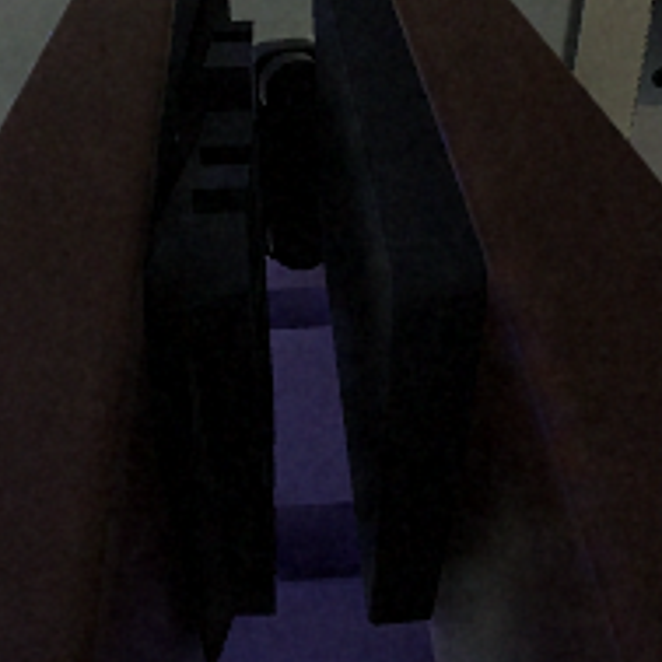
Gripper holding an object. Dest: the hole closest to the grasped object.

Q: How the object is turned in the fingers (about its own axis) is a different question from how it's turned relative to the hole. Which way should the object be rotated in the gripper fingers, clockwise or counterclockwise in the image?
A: Clockwise

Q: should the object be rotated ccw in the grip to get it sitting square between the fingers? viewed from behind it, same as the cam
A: no

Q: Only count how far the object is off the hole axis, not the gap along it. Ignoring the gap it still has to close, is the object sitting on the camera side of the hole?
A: Yes

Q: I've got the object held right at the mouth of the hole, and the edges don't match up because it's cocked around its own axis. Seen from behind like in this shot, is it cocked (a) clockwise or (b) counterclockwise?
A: b

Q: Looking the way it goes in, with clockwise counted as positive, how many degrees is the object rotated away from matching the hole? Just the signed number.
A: -11

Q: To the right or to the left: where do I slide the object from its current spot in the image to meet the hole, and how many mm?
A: To the right, 2 mm

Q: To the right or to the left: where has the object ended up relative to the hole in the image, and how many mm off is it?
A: To the left, 2 mm

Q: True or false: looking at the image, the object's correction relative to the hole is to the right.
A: True
